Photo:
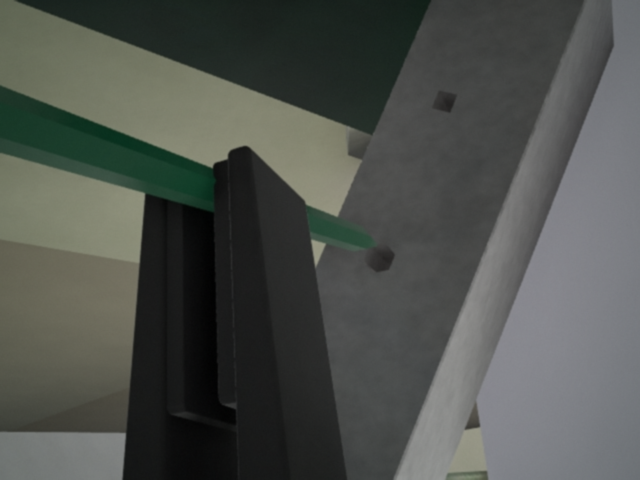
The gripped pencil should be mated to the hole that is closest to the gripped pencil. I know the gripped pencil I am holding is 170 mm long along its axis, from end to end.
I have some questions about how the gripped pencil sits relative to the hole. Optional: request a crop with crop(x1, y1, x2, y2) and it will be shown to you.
crop(300, 190, 420, 310)
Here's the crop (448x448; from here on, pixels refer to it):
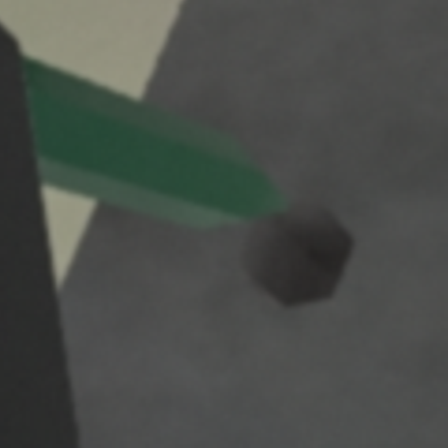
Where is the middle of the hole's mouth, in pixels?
(294, 253)
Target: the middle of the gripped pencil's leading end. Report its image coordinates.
(283, 205)
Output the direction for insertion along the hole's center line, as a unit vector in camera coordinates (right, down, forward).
[0.37, 0.29, 0.88]
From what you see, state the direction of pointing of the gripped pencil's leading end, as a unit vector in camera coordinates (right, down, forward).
[0.35, 0.10, 0.93]
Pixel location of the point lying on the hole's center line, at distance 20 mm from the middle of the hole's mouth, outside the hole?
(213, 178)
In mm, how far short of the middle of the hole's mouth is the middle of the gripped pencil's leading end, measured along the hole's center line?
2.1 mm
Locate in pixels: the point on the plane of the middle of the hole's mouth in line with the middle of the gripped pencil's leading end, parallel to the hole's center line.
(291, 212)
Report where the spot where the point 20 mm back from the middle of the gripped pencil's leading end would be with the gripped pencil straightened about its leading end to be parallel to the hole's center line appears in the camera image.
(200, 126)
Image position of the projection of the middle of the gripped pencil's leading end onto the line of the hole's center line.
(286, 246)
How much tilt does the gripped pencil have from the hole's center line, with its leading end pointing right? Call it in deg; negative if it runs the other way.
0
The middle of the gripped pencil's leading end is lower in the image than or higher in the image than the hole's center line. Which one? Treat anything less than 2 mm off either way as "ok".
Higher
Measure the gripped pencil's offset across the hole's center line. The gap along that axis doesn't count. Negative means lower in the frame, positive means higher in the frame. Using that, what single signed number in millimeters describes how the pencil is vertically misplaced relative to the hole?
+3.4 mm
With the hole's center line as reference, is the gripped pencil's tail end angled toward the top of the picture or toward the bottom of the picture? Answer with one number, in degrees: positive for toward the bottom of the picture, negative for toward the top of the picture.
11
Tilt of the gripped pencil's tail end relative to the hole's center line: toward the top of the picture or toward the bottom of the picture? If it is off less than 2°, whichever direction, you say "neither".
Down
